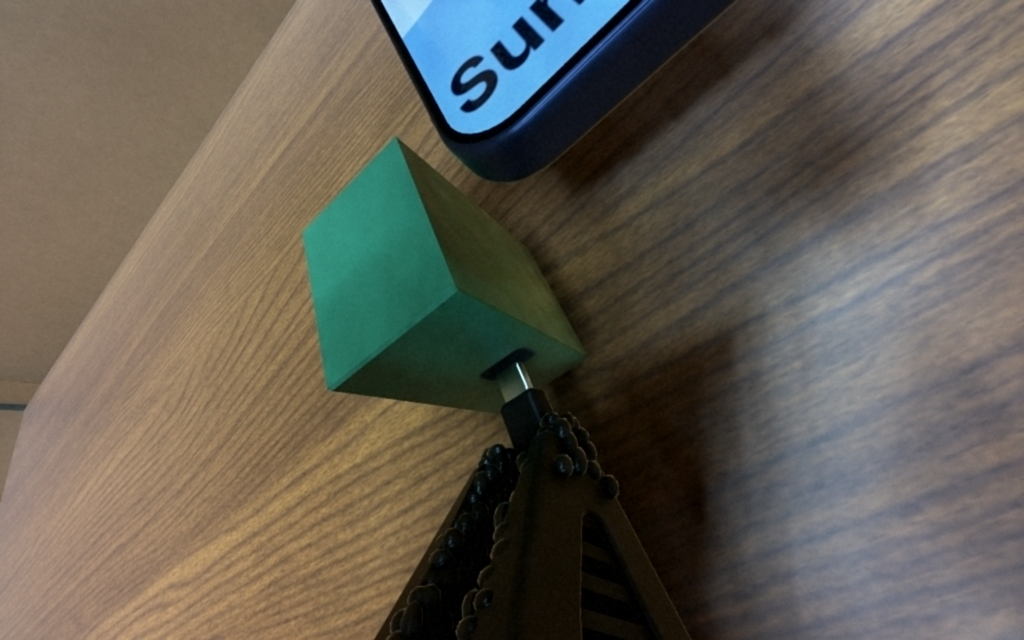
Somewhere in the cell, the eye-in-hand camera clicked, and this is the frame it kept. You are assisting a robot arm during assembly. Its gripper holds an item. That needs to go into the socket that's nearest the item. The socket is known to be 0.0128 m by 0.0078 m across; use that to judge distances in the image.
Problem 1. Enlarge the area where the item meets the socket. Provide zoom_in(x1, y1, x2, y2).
zoom_in(470, 340, 600, 470)
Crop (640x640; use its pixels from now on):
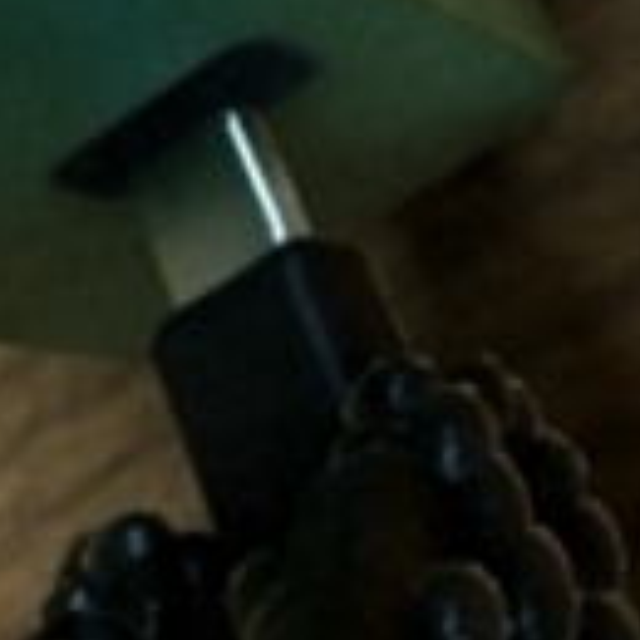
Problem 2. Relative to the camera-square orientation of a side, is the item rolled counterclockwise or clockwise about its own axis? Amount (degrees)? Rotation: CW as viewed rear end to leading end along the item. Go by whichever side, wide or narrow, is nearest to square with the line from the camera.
counterclockwise, 36°
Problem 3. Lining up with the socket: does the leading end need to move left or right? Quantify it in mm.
0 mm
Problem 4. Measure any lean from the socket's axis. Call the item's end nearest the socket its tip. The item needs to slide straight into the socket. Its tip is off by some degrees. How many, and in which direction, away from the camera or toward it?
5 degrees, toward the camera.
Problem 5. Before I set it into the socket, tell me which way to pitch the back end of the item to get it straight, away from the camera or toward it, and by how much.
Toward the camera by 5°
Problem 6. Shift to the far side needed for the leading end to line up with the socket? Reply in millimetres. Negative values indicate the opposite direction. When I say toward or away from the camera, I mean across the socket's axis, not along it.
0
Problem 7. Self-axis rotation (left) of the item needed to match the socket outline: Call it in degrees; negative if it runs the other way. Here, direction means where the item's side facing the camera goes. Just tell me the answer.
-11
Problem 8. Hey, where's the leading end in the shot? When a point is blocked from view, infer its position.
[187, 135]
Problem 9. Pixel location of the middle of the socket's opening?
[185, 122]
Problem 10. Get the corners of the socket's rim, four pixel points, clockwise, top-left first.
[40, 177], [246, 34], [326, 68], [129, 200]
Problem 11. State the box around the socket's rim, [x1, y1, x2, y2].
[40, 34, 326, 200]
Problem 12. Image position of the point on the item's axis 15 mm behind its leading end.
[307, 427]
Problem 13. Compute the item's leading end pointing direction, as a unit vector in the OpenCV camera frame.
[-0.37, -0.83, 0.42]
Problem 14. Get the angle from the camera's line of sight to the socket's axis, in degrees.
66°
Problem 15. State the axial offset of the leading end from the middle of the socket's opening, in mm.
1 mm
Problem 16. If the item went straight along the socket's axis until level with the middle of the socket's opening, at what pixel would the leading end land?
[183, 125]
